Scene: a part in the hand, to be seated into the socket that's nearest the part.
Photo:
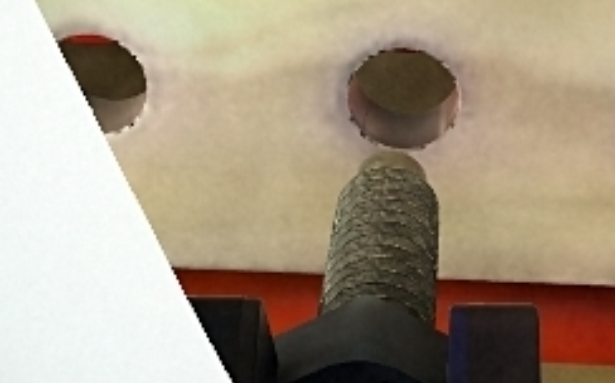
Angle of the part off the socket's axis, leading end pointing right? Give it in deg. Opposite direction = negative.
-1
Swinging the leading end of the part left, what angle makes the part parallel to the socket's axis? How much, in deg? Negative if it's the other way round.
-1
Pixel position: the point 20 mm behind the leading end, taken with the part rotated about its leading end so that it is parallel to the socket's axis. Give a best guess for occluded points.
(379, 275)
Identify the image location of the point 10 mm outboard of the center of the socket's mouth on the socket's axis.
(398, 136)
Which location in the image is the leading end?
(391, 180)
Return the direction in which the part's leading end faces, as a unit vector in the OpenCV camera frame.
[0.05, -0.37, 0.93]
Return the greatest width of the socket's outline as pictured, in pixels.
112
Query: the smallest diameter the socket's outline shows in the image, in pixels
100
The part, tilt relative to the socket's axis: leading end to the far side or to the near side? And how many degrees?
2° to the far side
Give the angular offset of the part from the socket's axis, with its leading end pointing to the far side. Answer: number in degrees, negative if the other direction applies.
2
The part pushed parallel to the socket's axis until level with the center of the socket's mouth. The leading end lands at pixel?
(401, 97)
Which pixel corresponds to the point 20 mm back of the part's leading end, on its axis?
(382, 269)
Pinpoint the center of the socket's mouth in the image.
(403, 100)
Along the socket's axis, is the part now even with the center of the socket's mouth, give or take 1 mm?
no
